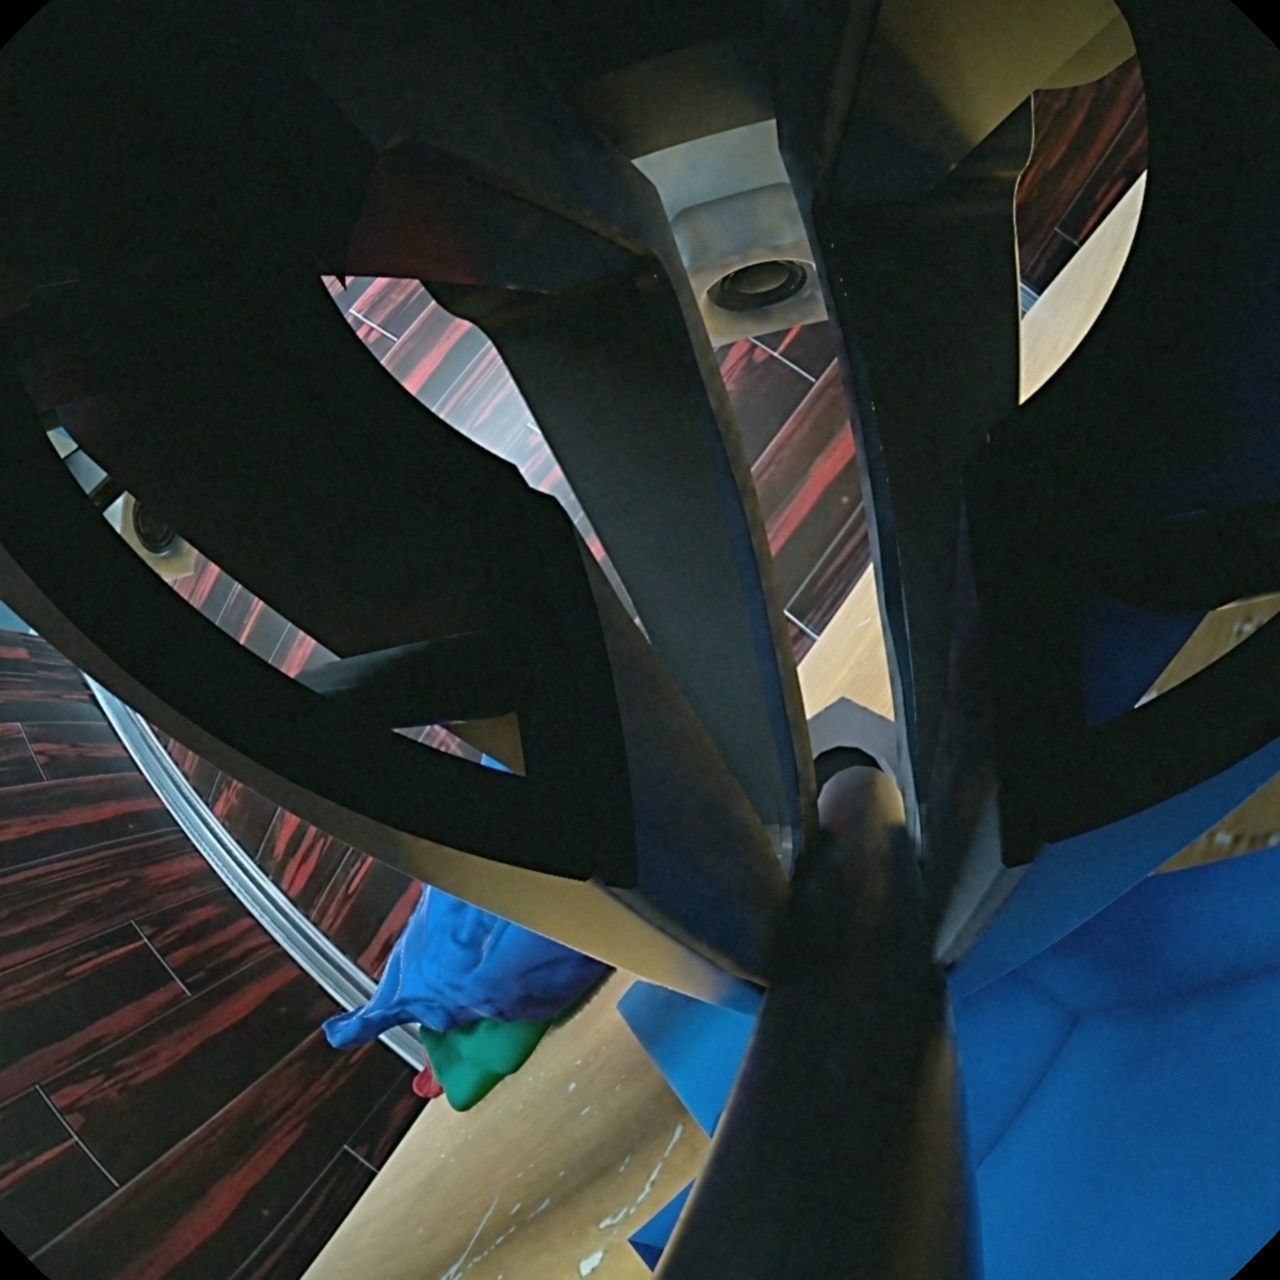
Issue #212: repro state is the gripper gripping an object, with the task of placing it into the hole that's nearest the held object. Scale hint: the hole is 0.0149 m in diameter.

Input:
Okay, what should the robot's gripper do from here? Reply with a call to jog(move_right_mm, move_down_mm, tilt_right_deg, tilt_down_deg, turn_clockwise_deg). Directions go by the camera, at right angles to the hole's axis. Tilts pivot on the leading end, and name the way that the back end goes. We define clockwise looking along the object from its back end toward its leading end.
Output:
jog(-1.0, -0.7, 4, -11, 0)
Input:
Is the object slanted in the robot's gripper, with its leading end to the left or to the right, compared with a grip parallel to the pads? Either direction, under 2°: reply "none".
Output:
none
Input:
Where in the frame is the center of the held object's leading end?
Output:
(859, 805)
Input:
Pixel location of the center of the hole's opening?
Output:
(847, 795)
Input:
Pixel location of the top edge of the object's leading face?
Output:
(859, 763)
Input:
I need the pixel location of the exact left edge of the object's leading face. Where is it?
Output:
(817, 805)
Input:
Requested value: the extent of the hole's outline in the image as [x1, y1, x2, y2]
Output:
[797, 744, 897, 845]
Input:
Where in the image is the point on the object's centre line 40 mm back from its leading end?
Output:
(857, 965)
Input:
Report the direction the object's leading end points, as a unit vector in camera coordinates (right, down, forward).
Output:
[0.34, 0.00, 0.94]
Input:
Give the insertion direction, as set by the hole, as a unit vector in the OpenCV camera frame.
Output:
[0.27, 0.19, 0.94]
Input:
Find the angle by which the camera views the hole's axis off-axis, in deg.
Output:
5.4°
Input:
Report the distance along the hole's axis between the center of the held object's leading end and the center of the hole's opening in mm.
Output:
Hard to tell when looking along the axis: probably 6 to 17 mm. A side view would settle it.
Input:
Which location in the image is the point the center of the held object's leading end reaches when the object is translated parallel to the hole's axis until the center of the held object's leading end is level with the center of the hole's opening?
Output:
(854, 800)
